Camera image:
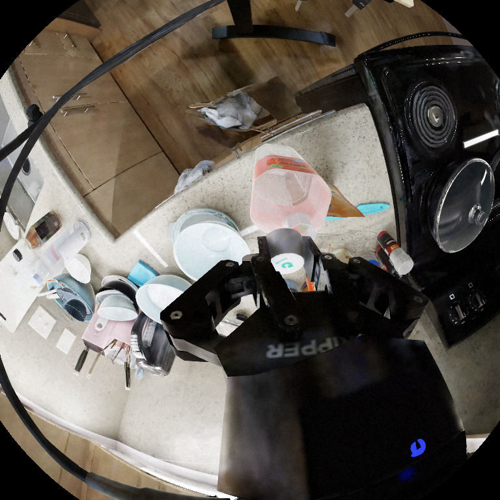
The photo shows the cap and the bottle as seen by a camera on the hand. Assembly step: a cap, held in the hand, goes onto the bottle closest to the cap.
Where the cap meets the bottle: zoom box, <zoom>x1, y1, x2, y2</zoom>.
<zoom>240, 180, 370, 310</zoom>
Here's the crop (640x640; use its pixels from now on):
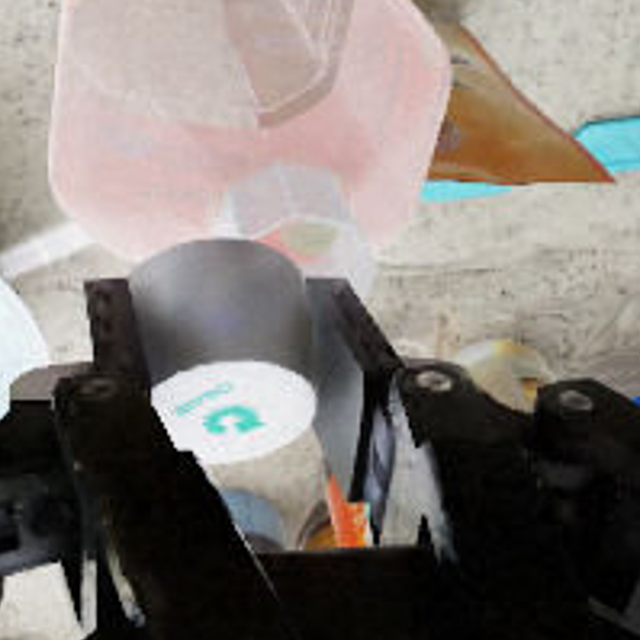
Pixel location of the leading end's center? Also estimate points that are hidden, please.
[210, 302]
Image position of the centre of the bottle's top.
[301, 279]
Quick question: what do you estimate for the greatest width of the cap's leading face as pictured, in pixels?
193
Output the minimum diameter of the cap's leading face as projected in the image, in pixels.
122
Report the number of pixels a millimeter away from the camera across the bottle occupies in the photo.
4.7
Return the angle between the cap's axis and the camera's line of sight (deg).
51
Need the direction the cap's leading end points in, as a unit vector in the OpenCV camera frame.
[-0.01, -0.79, 0.61]
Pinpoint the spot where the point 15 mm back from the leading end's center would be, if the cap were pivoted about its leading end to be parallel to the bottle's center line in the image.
[220, 355]
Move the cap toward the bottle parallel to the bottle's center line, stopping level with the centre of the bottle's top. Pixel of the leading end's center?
[207, 285]
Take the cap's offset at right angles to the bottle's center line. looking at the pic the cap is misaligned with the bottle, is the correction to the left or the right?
to the right
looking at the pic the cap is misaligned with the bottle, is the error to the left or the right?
to the left
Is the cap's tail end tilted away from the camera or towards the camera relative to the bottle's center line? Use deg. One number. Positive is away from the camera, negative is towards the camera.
+16
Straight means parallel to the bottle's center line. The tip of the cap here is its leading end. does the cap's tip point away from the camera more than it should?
no
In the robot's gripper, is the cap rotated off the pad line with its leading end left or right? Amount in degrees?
0°
